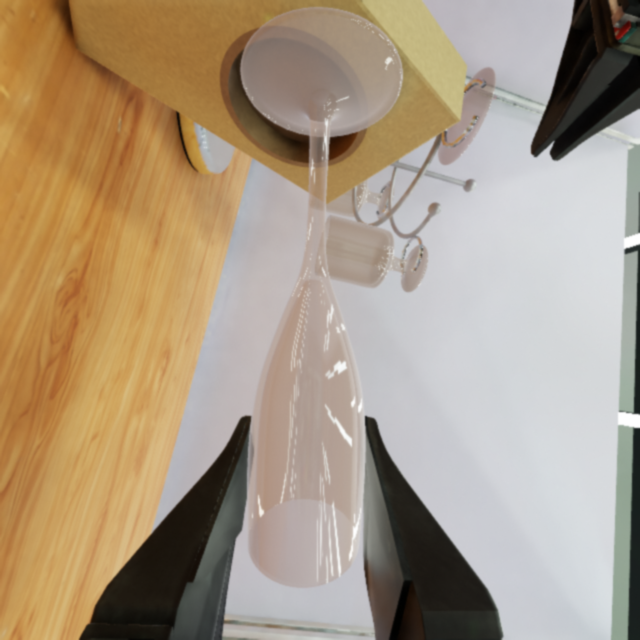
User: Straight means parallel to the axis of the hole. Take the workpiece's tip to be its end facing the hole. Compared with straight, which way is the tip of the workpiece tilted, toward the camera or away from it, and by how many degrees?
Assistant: Toward the camera, 12°

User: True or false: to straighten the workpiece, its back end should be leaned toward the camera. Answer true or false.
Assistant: true

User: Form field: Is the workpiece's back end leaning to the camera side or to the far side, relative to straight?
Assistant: The back end leans 12° to the far side.

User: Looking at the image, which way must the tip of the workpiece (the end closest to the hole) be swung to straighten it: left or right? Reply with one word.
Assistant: right

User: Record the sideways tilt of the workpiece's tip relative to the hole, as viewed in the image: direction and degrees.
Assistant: Left, 12°

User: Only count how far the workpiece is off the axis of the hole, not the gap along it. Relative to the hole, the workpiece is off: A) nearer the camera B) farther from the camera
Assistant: A

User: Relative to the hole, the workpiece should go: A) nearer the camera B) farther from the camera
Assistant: B

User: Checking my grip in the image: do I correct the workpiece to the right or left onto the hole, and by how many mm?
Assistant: Left, 9 mm

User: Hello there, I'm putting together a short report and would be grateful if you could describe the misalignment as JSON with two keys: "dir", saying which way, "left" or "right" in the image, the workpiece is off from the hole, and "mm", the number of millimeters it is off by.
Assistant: {"dir": "right", "mm": 9}
